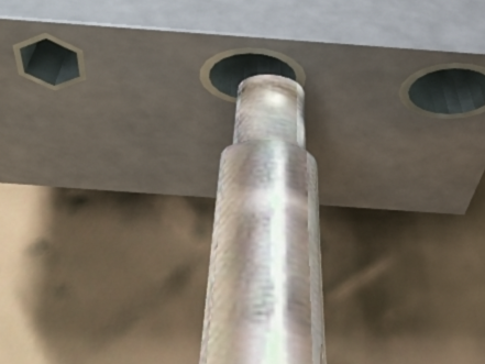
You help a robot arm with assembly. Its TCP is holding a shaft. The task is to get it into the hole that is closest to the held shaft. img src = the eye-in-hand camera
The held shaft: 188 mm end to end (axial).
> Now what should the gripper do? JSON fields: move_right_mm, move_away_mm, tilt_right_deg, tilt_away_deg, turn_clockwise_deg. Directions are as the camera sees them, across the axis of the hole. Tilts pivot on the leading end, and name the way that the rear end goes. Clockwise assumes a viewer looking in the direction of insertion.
{"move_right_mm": -3.6, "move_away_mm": 2.3, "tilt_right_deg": 1, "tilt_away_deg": -2, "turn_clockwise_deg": 0}
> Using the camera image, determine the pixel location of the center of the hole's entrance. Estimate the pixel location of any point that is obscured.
(252, 77)
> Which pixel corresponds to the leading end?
(271, 90)
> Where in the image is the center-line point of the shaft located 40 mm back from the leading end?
(264, 298)
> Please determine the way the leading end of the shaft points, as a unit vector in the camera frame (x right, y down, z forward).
[0.04, -0.65, 0.76]
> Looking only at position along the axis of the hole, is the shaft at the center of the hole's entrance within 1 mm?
No
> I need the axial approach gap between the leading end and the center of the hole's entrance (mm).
6 mm
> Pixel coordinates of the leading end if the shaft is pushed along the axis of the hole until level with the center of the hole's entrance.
(271, 69)
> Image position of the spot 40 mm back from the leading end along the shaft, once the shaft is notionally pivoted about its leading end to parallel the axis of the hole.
(267, 293)
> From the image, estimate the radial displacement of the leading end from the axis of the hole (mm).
4 mm
